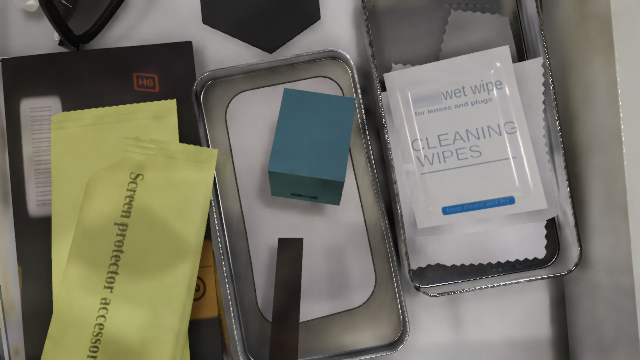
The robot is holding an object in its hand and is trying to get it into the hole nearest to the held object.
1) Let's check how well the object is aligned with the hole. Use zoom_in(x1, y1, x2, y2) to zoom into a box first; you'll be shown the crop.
zoom_in(180, 160, 380, 360)
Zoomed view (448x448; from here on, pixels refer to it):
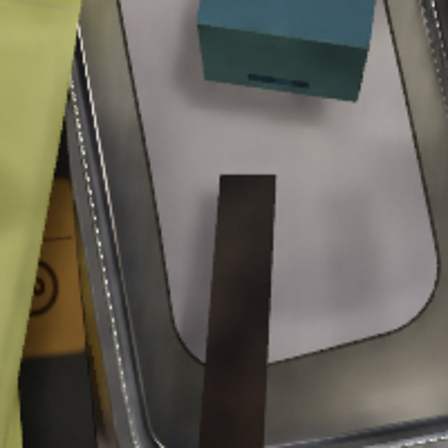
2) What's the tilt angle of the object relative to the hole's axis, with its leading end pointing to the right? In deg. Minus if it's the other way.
-6.4
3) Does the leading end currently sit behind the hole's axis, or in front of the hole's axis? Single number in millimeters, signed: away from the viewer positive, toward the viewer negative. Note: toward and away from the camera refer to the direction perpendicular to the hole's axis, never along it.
5.9
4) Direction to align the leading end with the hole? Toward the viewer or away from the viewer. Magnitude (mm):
5.9 mm toward
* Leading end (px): (248, 174)
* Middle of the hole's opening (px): (278, 81)
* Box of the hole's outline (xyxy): [248, 73, 309, 88]
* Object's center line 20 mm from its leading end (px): (242, 282)
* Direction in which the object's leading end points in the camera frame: [0.03, -0.91, 0.40]
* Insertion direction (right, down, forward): [0.14, -0.91, 0.40]
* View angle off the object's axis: 73.0°
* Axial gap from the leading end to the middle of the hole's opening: 17.0 mm
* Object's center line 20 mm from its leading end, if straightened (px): (229, 281)
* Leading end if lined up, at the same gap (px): (264, 167)
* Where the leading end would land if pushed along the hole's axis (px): (262, 90)
